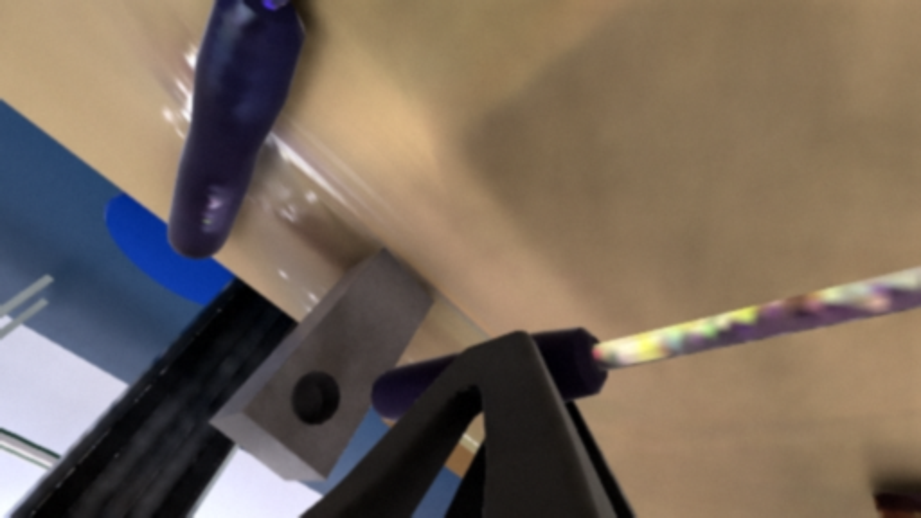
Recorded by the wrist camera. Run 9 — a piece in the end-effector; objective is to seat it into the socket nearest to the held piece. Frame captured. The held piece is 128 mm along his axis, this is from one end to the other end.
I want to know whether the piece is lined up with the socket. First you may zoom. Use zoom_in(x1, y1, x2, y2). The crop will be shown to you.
zoom_in(250, 310, 430, 490)
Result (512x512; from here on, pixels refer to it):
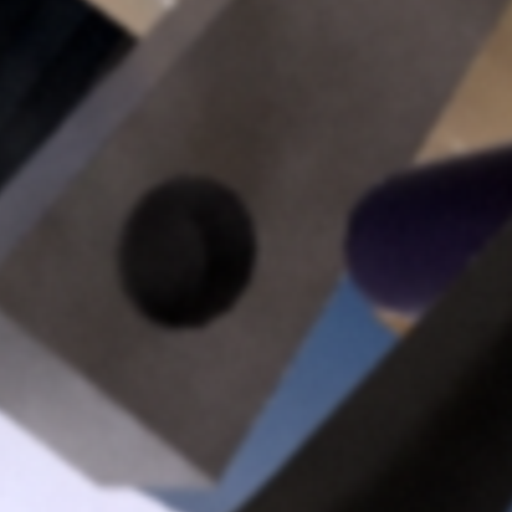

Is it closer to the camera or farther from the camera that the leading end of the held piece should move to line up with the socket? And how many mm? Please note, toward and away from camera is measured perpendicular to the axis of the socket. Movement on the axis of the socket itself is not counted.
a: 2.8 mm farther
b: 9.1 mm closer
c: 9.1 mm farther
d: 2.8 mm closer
d

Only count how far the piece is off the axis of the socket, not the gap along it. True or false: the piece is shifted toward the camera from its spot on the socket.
False
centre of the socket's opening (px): [189, 250]
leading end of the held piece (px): [388, 247]
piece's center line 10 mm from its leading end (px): [467, 231]
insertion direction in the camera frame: [-0.70, 0.35, 0.63]
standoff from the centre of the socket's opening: 30.6 mm
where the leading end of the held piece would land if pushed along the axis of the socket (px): [220, 285]
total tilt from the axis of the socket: 6°
